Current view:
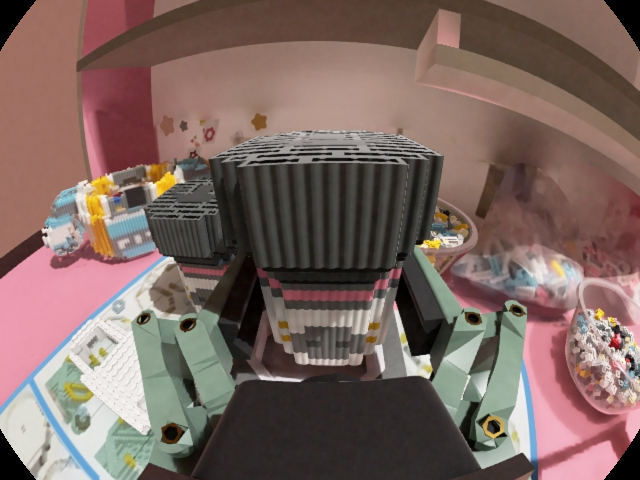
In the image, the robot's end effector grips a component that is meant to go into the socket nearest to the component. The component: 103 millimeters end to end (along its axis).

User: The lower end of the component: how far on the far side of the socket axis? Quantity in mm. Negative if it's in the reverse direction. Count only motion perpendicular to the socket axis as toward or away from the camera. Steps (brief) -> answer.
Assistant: Bottom at [329, 328], socket at [316, 342]
Gap along the axis ≈ 5.2 mm
Pushed straight in, it lands at [329, 334]
Its miss has a component of 9.5 px away from the camera
Scale that way ≈ 1.34 px/mm
Offset = 9.5 / 1.34 = 7.1 mm
Final answer: +7.1

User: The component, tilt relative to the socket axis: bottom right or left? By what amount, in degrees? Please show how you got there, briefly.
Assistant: Bottom at [329, 328]
50 mm back along its center line: [329, 256]
If it were straight, that would be at [340, 258]
The difference has a component of 10.8 px left
At about 2.19 px/mm, that's 10.8 / 2.19 = 4.9 mm
Its tail end leans asin(4.9 / 50) = 6° that way, so its bottom points right
Final answer: 6 degrees right

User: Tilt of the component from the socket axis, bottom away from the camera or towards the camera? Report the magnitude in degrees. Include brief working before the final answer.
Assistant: If it were straight, the component would be seen about 40° from end-on
It's seen about 41° from end-on
Its tail end leans 41 - 40 = 1° away from the camera, so its bottom points towards the camera
Final answer: 1 degree towards
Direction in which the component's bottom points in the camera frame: [0.03, 0.87, 0.49]
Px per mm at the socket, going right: 1.8
